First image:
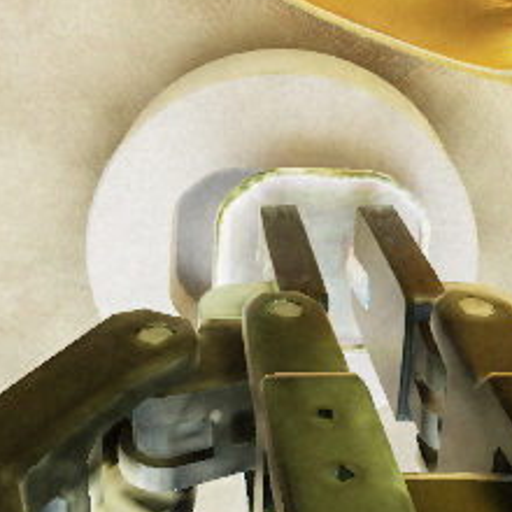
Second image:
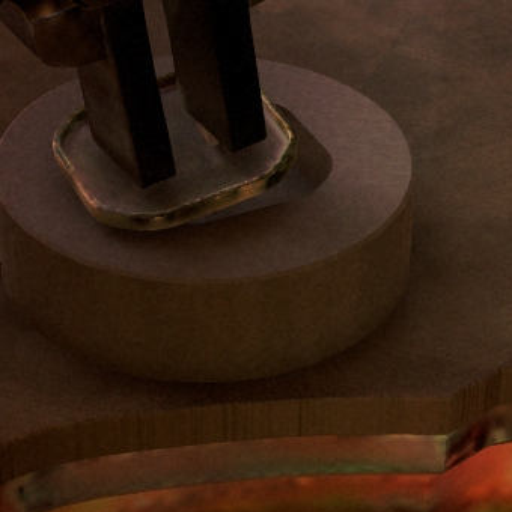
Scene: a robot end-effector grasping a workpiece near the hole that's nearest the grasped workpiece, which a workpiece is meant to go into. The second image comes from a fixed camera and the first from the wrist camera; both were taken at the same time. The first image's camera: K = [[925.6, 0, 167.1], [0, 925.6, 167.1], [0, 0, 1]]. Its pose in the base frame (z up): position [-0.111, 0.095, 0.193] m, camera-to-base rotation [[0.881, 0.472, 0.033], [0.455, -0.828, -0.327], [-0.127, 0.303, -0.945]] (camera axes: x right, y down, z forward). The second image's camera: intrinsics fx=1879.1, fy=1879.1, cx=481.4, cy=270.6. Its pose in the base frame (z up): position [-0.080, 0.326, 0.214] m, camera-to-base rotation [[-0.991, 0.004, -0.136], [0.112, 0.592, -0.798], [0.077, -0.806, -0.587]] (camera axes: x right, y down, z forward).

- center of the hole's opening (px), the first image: [276, 262]
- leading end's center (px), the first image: [317, 259]
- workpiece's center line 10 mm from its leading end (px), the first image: [326, 276]
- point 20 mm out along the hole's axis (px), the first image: [274, 307]
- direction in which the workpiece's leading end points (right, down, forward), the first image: [-0.01, -0.22, 0.98]
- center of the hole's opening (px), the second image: [207, 157]
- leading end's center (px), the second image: [176, 152]
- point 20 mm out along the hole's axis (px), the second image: [206, 63]
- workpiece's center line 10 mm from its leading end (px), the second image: [171, 110]
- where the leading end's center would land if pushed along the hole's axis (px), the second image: [177, 176]
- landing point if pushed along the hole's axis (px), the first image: [316, 249]
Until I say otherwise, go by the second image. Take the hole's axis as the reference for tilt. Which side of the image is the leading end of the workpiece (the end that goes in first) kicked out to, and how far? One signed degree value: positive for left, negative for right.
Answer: -5°
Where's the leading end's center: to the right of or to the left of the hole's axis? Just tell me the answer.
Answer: left
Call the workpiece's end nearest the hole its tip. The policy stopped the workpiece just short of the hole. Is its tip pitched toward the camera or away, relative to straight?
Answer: Its tip is pitched away from the camera.
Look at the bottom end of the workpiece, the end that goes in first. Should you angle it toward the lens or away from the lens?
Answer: toward
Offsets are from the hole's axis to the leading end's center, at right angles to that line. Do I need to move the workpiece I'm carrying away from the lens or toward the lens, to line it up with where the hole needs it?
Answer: I need to move it away from the lens.
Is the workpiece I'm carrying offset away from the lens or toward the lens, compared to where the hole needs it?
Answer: It's offset toward the lens.
